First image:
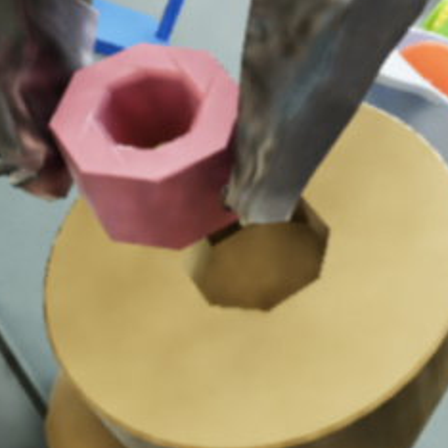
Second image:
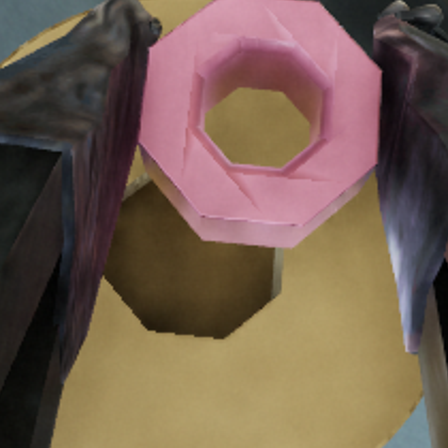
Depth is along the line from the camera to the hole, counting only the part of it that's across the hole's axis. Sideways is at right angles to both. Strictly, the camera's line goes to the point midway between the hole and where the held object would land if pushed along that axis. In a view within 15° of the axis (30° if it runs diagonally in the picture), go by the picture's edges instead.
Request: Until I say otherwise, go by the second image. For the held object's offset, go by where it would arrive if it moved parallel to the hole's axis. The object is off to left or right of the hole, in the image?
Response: Right
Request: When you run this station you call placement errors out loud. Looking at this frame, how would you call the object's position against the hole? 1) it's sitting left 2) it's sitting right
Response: 2
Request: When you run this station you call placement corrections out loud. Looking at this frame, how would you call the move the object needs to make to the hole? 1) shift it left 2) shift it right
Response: 1
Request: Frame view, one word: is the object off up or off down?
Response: up
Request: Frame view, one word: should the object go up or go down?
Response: down
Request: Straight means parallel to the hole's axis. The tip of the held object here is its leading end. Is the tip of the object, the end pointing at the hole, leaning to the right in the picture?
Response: Yes
